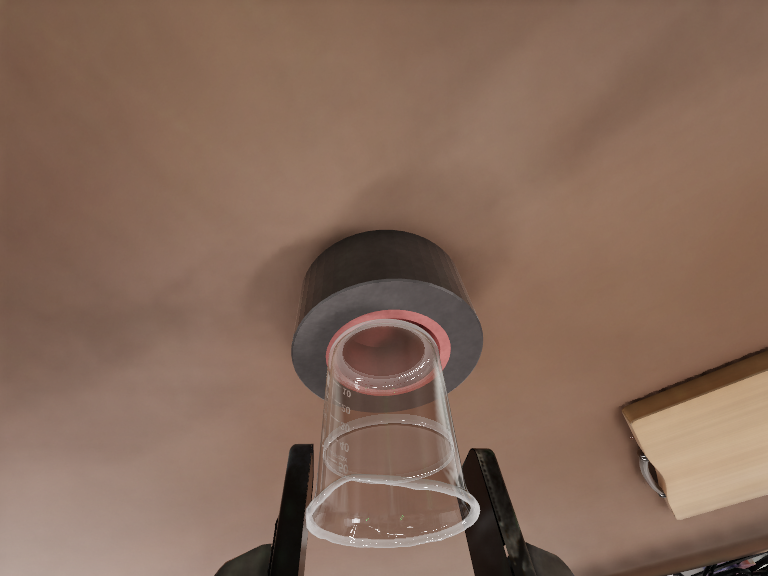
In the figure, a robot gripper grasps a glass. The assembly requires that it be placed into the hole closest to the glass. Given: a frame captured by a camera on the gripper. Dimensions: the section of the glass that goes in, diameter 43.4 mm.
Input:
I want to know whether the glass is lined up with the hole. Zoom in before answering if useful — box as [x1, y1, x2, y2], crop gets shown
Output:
[190, 186, 580, 576]
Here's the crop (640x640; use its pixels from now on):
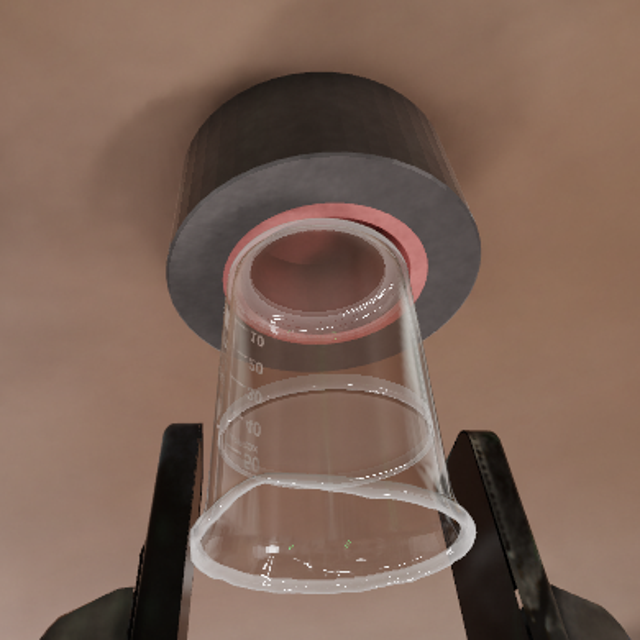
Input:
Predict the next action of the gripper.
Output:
Tilt the glass's tail end 3° right and 3° towards the camera, pivoting on its leading end. Shift the glass 2 mm right and 9 mm away from the camera. Then guide it straight in.
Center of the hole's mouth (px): x=326, y=280
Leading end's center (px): x=318, y=271
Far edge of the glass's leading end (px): x=324, y=319
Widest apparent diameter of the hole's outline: 171 px
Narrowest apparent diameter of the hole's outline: 116 px
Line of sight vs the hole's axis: 48°
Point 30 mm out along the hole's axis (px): x=338, y=383
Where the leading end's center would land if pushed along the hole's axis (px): x=316, y=258
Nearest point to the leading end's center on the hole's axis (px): x=327, y=294
